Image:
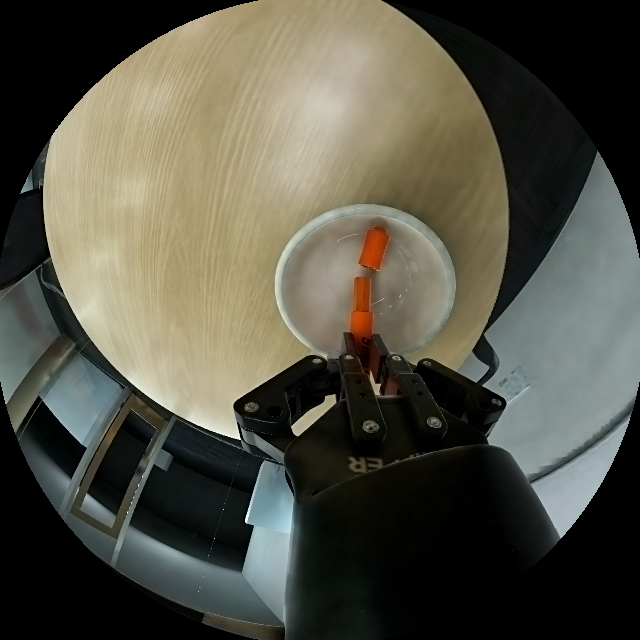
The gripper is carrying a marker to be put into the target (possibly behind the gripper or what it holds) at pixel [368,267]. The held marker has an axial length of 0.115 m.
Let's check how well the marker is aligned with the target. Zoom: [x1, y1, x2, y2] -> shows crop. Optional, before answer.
[320, 230, 420, 330]
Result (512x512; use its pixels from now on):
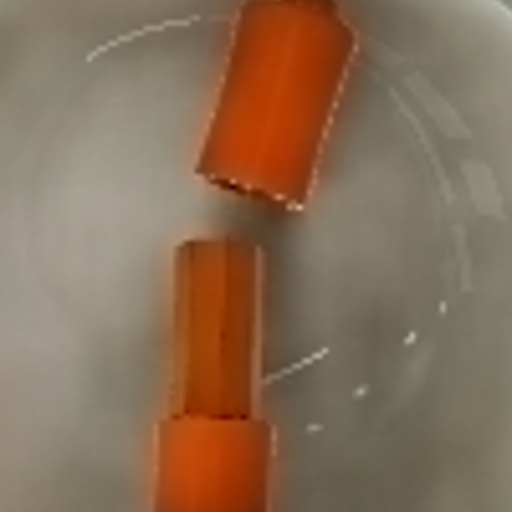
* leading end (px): x=220, y=248
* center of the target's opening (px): x=249, y=191
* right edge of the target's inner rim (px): x=297, y=207
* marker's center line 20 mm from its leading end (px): x=216, y=377
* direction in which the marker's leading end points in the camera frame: [0.06, -1.00, 0.06]
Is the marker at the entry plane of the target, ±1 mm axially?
no
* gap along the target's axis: 9 mm
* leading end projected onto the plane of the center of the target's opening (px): x=237, y=190
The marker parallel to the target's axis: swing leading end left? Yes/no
no
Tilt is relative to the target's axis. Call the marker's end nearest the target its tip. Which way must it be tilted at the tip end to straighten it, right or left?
right
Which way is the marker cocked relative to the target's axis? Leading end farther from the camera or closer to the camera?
farther
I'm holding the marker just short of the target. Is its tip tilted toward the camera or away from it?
Away from the camera.
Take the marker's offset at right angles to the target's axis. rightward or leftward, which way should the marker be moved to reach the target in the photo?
rightward
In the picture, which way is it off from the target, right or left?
left
